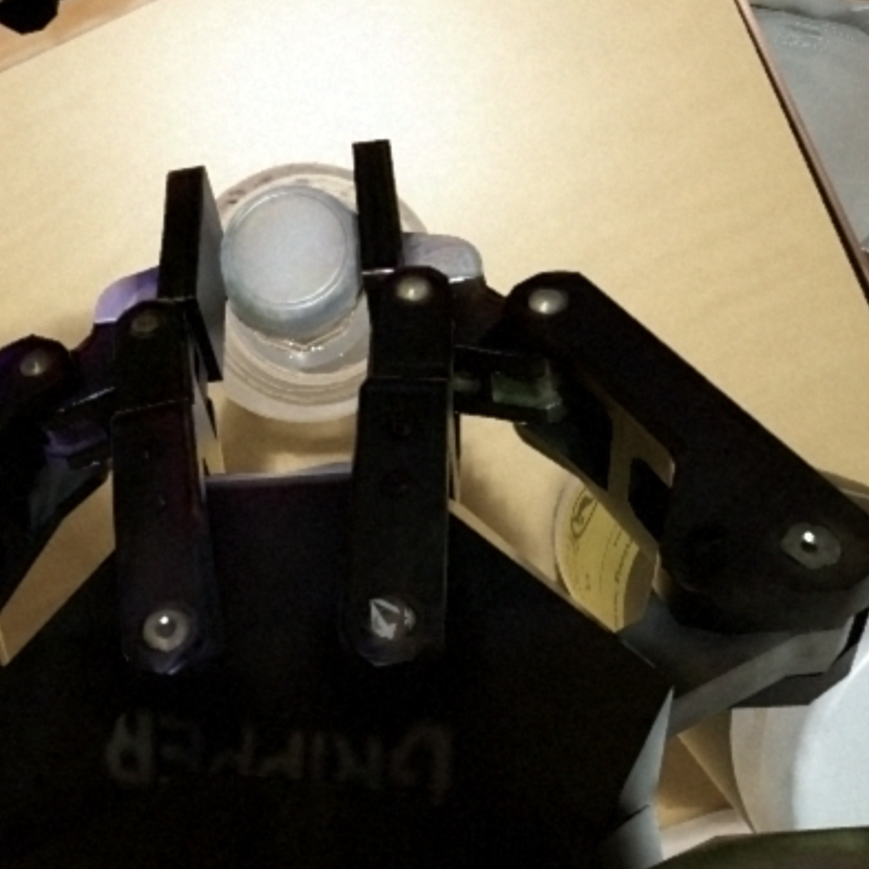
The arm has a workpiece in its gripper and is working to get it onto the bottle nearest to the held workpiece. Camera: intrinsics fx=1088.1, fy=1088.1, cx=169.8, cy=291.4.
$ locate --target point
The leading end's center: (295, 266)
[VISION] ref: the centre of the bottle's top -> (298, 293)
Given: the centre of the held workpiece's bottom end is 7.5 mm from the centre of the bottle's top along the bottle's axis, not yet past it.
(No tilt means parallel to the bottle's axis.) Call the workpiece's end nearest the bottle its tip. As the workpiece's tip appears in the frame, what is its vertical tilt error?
Tip tilted down
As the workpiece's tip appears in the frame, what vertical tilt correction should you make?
Tip tilted up
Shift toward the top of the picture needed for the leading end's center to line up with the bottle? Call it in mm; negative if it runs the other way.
-5.5
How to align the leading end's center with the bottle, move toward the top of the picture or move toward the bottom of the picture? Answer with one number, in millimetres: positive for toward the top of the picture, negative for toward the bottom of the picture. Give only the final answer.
-5.5
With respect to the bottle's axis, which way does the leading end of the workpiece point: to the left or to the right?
Right
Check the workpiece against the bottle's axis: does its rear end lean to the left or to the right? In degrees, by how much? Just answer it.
Left, 5.5 deg
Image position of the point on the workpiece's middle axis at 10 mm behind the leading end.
(288, 251)
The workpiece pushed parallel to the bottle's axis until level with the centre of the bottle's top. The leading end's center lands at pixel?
(296, 266)
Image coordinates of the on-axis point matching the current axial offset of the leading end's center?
(297, 294)
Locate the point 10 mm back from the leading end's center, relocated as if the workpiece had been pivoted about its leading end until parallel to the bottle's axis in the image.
(293, 265)
